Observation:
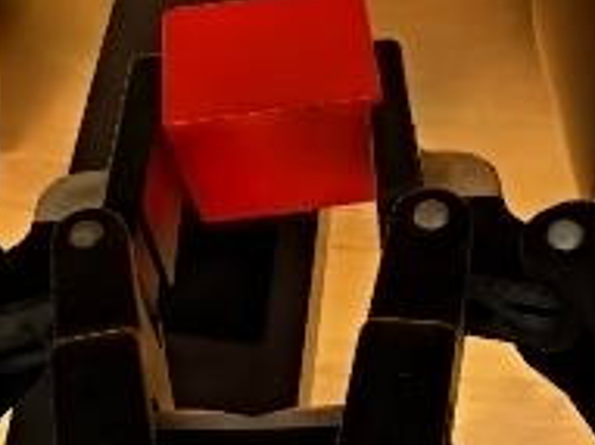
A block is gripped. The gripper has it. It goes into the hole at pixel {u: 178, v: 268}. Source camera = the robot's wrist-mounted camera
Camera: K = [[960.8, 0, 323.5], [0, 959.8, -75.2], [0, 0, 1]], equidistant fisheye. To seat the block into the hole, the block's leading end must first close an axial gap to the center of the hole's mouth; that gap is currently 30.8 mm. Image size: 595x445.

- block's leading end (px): [290, 158]
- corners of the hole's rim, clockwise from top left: [103, 197], [279, 215], [262, 343], [76, 320]
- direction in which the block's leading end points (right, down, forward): [0.09, 0.71, 0.70]
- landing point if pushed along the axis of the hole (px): [300, 220]

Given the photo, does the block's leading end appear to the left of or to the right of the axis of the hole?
right

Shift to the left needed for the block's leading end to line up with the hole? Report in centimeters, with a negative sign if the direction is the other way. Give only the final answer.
2.93

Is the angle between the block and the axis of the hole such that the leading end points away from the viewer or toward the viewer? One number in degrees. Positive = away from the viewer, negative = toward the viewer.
-5

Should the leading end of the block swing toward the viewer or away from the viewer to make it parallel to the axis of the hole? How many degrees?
away, 5 degrees

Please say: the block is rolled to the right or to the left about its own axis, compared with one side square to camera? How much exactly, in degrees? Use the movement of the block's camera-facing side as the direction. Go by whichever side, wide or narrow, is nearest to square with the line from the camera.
left, 6 degrees

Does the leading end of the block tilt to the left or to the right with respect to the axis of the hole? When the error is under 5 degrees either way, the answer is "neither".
neither

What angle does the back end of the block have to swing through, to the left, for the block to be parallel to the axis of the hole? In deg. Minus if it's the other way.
-1

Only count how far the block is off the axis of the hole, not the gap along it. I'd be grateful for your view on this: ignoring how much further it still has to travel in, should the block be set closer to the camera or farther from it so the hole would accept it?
closer

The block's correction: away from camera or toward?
Toward the camera.

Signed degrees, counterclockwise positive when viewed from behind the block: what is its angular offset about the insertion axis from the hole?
+12

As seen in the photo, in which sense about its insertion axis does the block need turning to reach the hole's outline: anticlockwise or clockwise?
clockwise

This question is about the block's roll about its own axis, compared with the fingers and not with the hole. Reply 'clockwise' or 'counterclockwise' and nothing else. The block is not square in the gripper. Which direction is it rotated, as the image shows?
counterclockwise
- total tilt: 5 degrees
